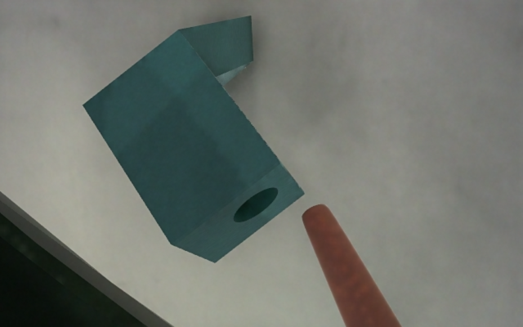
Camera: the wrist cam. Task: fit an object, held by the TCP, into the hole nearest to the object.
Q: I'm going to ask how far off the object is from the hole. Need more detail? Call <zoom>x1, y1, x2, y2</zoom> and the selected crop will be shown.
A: <zoom>170, 57, 440, 327</zoom>
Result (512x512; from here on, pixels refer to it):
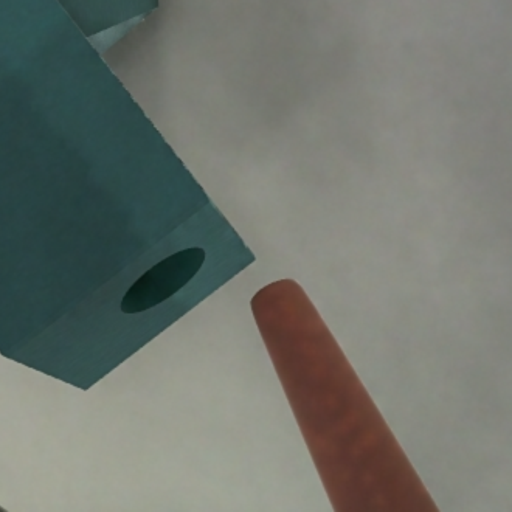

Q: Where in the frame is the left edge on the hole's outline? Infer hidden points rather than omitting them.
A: (122, 311)

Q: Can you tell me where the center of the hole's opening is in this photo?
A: (163, 280)

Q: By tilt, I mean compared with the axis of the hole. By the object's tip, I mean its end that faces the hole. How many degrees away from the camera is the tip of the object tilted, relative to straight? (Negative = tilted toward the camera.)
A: 9°

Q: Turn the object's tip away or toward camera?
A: toward

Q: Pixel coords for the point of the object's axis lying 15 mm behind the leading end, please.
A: (328, 400)

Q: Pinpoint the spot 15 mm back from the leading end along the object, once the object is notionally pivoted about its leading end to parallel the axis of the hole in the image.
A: (351, 392)

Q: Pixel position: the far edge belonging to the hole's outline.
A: (174, 293)

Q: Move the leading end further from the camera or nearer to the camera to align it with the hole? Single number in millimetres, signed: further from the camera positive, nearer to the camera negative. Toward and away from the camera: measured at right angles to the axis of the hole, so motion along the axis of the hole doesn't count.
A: -4.4

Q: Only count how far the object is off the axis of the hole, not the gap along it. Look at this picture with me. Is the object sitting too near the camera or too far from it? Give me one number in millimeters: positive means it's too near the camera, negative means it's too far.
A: -4.4 mm

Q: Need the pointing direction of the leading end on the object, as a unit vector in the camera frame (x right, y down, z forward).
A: [-0.37, -0.78, 0.51]

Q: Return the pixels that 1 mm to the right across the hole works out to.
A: 8.9

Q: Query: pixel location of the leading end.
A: (271, 287)

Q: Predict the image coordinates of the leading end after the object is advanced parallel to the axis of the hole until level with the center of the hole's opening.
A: (236, 242)

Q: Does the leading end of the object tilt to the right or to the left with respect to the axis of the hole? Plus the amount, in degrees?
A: 10° right

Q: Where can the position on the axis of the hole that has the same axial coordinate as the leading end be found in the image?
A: (197, 328)

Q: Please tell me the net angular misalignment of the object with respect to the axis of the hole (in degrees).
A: 13
